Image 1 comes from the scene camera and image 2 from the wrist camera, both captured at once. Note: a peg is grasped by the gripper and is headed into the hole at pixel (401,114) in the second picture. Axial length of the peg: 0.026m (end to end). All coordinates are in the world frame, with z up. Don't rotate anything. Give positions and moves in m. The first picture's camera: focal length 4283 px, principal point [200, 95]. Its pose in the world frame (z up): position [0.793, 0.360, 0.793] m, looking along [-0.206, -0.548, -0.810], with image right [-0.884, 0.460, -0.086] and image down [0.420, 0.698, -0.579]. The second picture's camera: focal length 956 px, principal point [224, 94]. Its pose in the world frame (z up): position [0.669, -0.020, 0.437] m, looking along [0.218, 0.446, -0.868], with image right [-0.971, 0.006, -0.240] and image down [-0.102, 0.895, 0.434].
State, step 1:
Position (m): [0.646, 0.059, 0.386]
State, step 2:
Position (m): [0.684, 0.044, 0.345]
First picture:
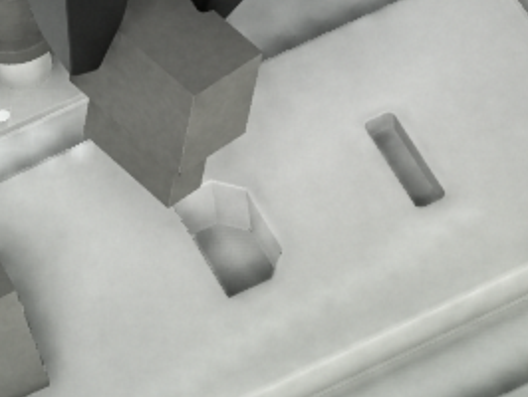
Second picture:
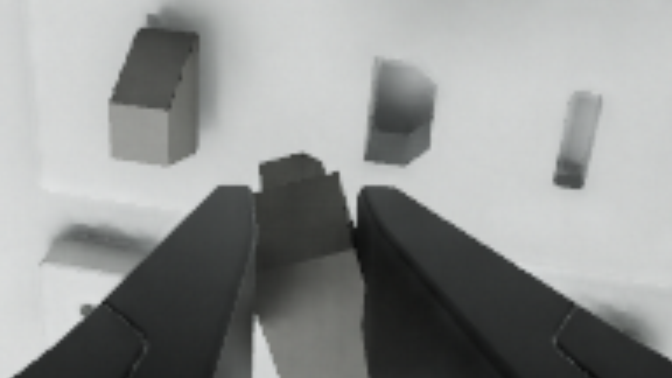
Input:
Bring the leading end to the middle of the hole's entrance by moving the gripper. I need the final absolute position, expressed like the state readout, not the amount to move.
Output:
[0.673, 0.043, 0.317]
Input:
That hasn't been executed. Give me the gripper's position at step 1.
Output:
[0.646, 0.059, 0.386]
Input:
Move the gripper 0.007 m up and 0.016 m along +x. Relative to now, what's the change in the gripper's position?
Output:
[0.016, 0.000, 0.007]
